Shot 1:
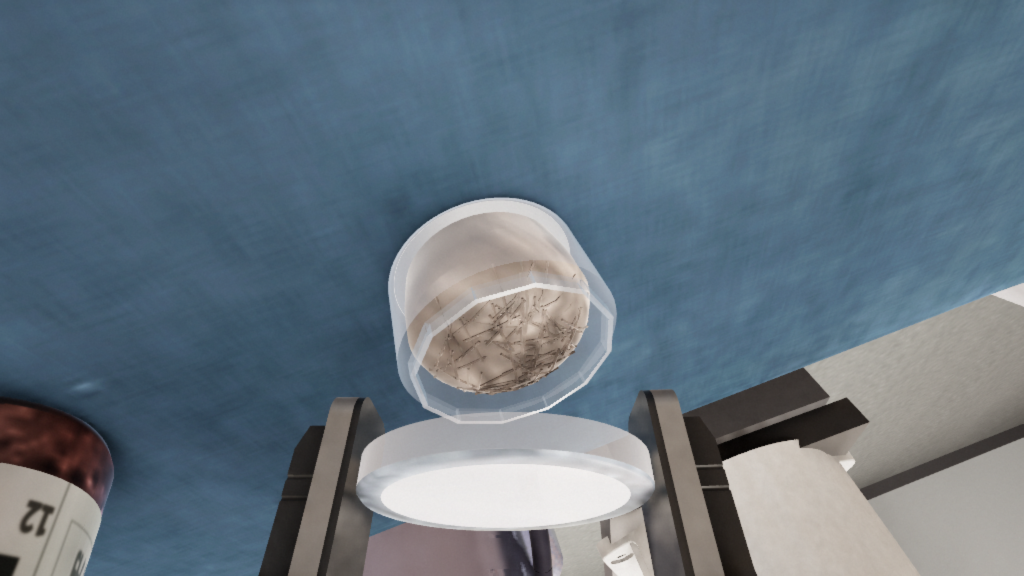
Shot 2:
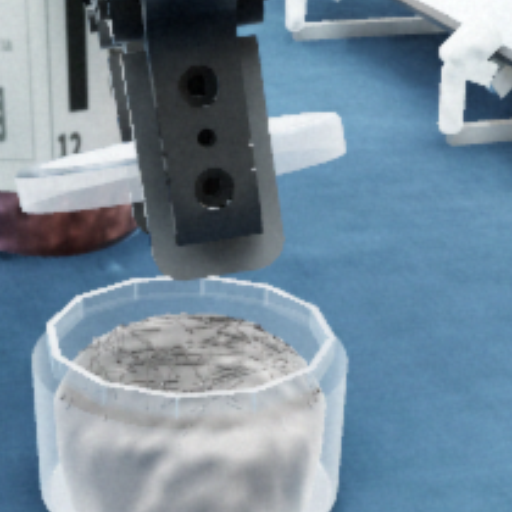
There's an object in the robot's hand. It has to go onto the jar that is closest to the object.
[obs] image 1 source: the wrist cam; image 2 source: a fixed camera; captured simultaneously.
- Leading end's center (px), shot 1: (505, 467)
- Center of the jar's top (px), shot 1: (517, 362)
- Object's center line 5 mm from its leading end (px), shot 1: (506, 491)
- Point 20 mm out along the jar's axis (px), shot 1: (541, 428)
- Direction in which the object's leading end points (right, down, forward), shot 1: [-0.01, -0.80, 0.60]
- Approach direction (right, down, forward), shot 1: [-0.28, -0.66, 0.70]
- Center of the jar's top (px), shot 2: (190, 331)
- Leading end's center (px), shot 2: (184, 179)
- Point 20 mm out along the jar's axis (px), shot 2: (191, 232)
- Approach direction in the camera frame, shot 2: [-0.03, 0.87, 0.49]
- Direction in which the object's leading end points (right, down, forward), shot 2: [0.17, 0.95, 0.27]
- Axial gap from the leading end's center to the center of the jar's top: 26.6 mm
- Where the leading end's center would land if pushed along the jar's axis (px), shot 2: (183, 308)
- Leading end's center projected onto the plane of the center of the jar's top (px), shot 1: (478, 373)
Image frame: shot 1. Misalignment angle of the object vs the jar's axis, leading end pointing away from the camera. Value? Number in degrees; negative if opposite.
-7.6
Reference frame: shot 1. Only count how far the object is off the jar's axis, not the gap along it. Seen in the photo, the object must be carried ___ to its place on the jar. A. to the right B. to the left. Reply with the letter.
A
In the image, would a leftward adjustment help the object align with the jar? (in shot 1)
No
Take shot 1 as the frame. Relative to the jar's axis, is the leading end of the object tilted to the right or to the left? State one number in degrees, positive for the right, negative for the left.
+16.6
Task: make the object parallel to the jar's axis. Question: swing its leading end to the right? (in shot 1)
No
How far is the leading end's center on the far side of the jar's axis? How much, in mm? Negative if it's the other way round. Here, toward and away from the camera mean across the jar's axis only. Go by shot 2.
+10.4
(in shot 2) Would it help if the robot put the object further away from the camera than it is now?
No
